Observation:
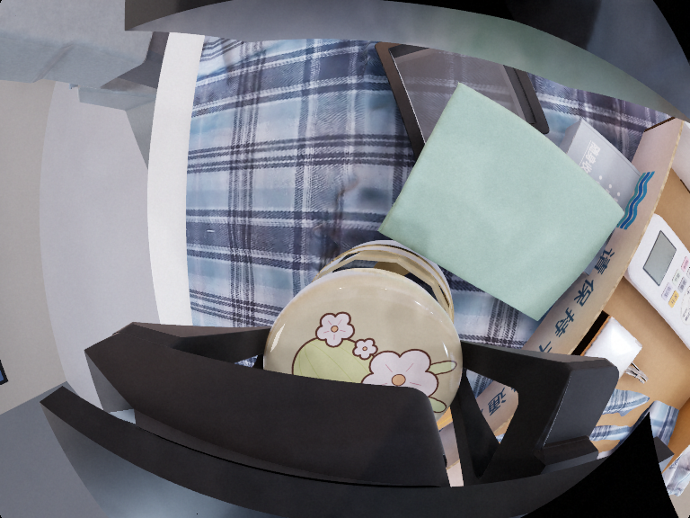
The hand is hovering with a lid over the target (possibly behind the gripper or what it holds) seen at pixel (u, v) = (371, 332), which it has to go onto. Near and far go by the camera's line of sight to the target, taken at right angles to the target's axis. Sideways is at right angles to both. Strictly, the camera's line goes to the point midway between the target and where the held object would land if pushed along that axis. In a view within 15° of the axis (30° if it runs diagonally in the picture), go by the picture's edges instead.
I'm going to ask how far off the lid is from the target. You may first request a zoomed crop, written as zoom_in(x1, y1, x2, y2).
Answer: zoom_in(180, 150, 510, 480)
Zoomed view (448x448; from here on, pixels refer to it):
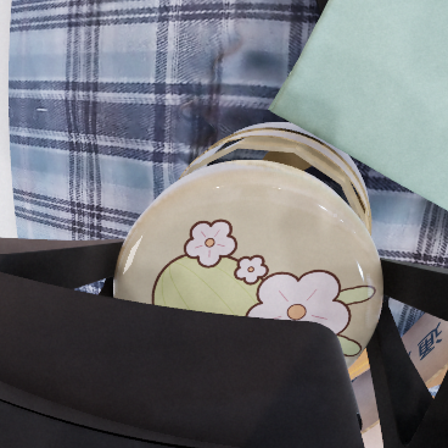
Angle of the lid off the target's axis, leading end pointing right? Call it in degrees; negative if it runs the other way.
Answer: -11
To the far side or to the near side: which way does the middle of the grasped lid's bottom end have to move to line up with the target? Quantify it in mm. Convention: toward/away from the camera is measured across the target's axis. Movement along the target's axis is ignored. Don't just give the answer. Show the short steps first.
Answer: Leading end at (248,282), target at (260,247)
Gap along the axis ≈ 13.0 mm
Pushed straight on, it lands at (257,264)
Its miss has a component of 16.2 px to the far side
Scale that way ≈ 2.7 px/mm
Offset = 16.2 / 2.7 = 6.0 mm
Final answer: Near side, 6.0 mm
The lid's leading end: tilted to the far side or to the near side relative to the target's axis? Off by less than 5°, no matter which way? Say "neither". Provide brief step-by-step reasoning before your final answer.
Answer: Leading end at (248,282)
20 mm back along its center line: (248,316)
If it were straight, that would be at (230,318)
The difference has a component of 8.9 px to the near side
At about 3.07 px/mm, that's 8.9 / 3.07 = 2.9 mm
Its back end leans asin(2.9 / 20) = 8° that way, so its leading end points to the far side
Final answer: Far side
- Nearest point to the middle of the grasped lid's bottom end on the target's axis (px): (251,265)
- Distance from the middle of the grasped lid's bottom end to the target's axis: 6.2 mm
